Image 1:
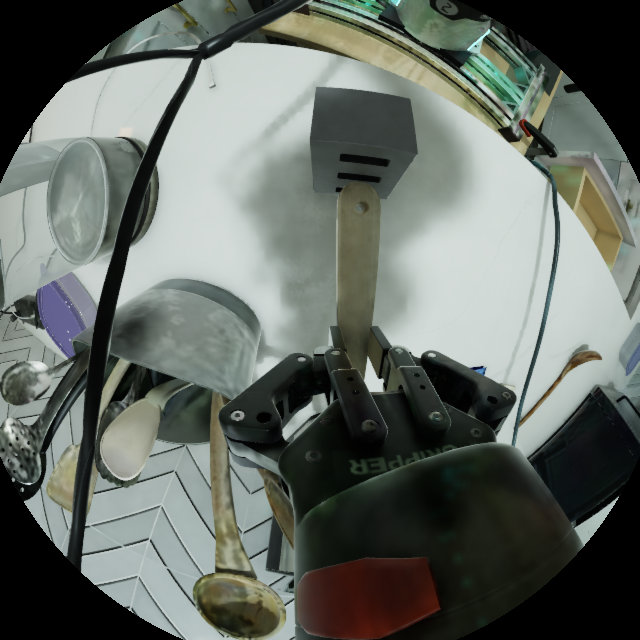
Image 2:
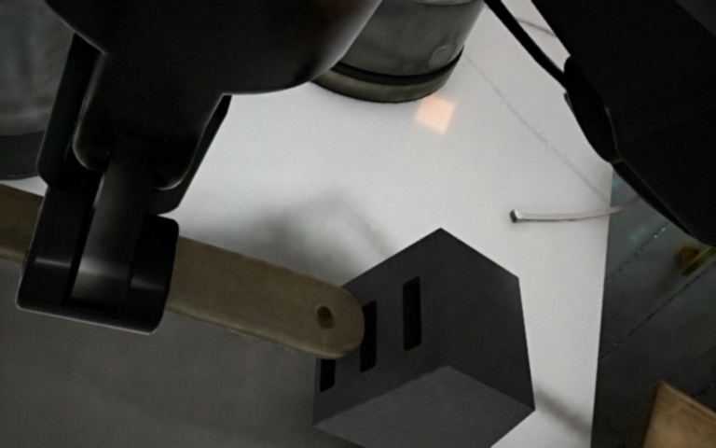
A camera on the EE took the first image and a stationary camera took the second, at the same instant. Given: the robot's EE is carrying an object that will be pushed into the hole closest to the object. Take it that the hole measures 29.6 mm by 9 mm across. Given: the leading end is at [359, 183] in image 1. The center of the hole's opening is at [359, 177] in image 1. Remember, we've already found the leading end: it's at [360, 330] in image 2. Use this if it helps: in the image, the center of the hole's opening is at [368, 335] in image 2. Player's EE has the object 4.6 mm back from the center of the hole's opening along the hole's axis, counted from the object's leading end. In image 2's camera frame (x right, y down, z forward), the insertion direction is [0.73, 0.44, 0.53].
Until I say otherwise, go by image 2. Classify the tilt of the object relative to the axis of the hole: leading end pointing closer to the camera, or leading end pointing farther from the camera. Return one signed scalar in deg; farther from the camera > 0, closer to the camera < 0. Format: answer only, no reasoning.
-7
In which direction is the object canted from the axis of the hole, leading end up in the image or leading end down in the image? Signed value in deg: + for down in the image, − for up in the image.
-9
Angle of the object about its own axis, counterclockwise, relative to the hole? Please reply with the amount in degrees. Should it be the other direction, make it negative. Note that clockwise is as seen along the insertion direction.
-4
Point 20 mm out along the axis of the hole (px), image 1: [358, 203]
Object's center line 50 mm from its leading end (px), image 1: [357, 255]
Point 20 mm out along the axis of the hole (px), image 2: [329, 316]
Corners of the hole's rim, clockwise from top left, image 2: [361, 307], [376, 298], [376, 365], [359, 373]
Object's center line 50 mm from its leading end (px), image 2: [241, 294]
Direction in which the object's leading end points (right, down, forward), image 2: [0.84, 0.31, 0.44]
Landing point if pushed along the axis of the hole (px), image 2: [369, 334]
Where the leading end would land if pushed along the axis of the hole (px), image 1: [359, 177]
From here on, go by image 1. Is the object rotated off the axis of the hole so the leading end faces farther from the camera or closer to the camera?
Closer
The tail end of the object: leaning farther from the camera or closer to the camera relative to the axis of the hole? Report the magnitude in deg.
Farther, 11°
